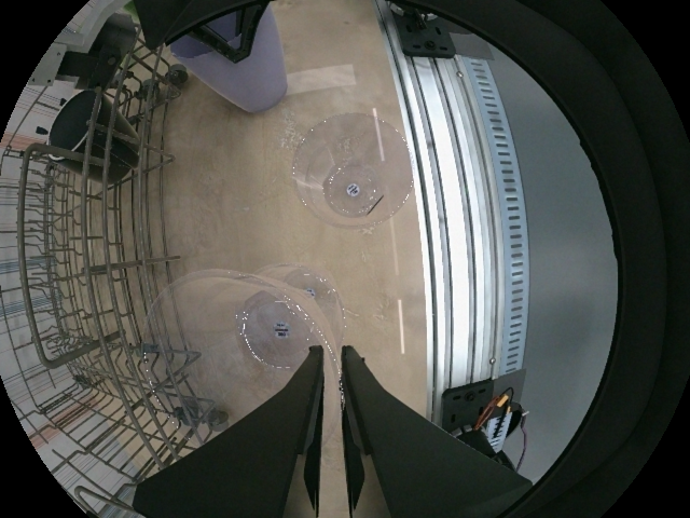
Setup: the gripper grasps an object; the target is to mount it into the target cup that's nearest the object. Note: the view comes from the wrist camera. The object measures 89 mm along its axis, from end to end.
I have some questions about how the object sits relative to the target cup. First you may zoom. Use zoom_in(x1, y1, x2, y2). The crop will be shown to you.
zoom_in(150, 210, 440, 500)
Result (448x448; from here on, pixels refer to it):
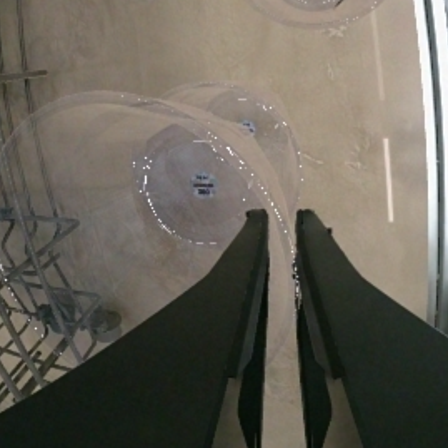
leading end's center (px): (204, 183)
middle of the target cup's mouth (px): (211, 172)
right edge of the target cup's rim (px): (298, 175)
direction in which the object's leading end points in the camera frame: [-0.01, 0.03, 1.00]
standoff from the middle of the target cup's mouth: 6.2 mm
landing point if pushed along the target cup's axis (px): (208, 178)
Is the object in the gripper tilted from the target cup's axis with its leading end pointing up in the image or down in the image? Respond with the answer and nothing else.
down
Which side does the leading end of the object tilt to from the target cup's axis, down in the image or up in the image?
down
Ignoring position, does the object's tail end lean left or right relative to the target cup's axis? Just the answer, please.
right
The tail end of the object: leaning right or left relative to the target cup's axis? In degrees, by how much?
right, 3°
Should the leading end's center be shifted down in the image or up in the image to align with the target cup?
up
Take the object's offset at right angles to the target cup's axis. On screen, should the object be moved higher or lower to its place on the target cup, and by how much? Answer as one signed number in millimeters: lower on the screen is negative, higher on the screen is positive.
+3.0 mm
